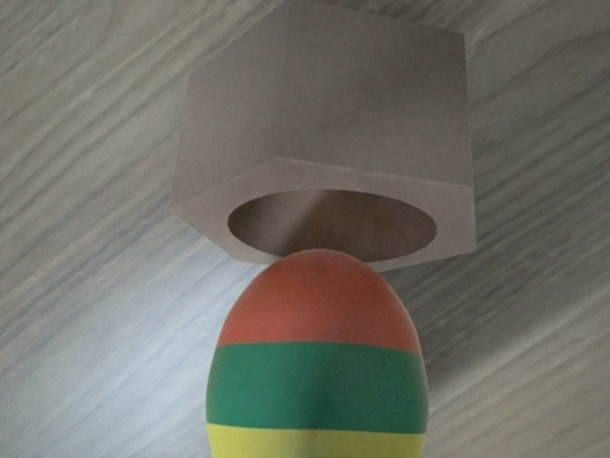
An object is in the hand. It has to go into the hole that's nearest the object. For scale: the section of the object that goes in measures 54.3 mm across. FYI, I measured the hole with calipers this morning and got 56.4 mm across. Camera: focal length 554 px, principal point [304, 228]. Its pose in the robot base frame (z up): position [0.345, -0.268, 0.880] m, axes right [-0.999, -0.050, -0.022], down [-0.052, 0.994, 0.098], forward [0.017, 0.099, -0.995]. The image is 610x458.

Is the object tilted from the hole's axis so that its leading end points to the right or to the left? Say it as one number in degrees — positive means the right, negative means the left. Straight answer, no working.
-1
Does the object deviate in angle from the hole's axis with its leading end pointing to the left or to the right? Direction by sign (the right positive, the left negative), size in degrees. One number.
-1
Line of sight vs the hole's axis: 70°
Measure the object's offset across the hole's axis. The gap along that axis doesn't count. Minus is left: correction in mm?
2.4 mm
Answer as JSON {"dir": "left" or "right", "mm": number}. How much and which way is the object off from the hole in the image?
{"dir": "left", "mm": 2.4}
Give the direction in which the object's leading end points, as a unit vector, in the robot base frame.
[0.02, -0.90, -0.43]
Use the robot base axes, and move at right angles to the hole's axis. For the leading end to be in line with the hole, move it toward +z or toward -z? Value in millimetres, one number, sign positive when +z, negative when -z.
7.7
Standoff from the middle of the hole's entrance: 3.0 mm
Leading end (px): [321, 252]
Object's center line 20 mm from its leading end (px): [319, 322]
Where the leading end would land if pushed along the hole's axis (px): [322, 242]
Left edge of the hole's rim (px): [228, 228]
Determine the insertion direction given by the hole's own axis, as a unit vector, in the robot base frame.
[0.00, -0.90, -0.44]
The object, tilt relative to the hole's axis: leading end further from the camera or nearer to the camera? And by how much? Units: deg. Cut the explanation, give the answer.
1° nearer
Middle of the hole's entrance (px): [331, 232]
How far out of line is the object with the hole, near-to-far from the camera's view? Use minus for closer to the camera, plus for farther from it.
+8.5 mm
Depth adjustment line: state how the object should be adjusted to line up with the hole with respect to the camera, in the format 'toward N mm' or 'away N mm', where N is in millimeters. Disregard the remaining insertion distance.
toward 8.5 mm
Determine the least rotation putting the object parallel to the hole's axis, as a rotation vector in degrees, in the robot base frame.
[1, 0, -1]
